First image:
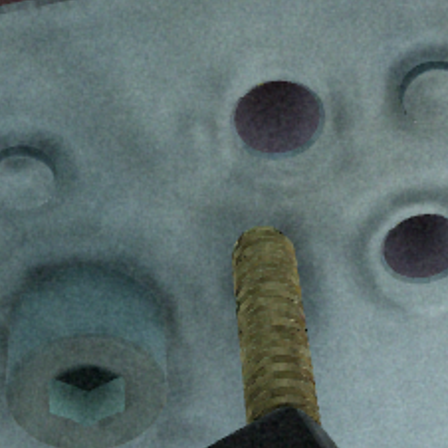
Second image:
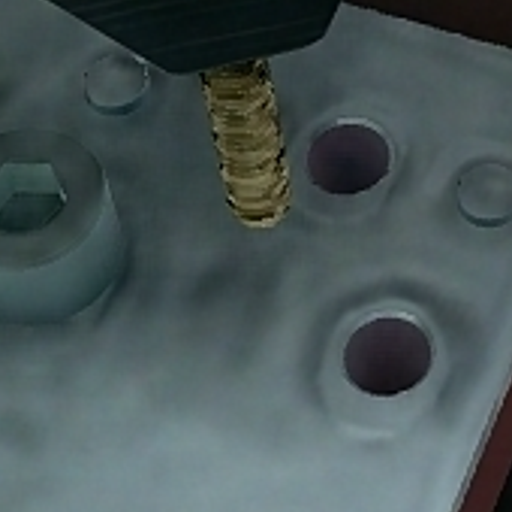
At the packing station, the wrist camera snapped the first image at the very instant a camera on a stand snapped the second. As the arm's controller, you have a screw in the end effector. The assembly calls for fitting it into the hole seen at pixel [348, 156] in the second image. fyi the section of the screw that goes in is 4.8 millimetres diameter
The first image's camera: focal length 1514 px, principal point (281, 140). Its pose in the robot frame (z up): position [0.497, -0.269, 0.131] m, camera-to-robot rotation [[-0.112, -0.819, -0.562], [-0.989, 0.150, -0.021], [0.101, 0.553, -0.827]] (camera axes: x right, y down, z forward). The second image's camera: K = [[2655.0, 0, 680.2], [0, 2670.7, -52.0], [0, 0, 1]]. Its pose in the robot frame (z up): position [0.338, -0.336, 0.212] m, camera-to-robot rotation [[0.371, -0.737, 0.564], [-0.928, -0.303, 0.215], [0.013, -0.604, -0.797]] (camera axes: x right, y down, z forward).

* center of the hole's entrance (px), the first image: (277, 120)
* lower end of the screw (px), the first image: (262, 244)
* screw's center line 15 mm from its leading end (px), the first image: (278, 372)
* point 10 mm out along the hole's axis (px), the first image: (291, 197)
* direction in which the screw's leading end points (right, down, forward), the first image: [-0.08, -0.53, 0.84]
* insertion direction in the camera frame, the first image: [-0.10, -0.55, 0.83]
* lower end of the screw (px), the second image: (263, 209)
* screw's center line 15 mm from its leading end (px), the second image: (239, 92)
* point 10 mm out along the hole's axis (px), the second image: (336, 84)
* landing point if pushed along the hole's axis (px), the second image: (268, 234)
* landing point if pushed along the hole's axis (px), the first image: (258, 216)
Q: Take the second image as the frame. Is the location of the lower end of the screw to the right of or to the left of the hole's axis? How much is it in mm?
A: left, 7 mm
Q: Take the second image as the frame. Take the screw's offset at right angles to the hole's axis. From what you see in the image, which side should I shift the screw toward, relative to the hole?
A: The right
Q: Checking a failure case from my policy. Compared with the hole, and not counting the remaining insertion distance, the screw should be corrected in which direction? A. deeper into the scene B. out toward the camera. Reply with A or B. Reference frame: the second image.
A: A
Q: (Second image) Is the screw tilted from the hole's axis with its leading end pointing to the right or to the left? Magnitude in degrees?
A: 0°
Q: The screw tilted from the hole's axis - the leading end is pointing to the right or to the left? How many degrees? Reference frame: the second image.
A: 0°
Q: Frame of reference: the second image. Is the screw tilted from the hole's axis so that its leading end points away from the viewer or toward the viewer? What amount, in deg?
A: toward, 2°
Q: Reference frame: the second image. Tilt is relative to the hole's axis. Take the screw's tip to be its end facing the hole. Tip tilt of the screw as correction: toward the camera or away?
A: As correction, the tip should be tilted 2° away from the camera.
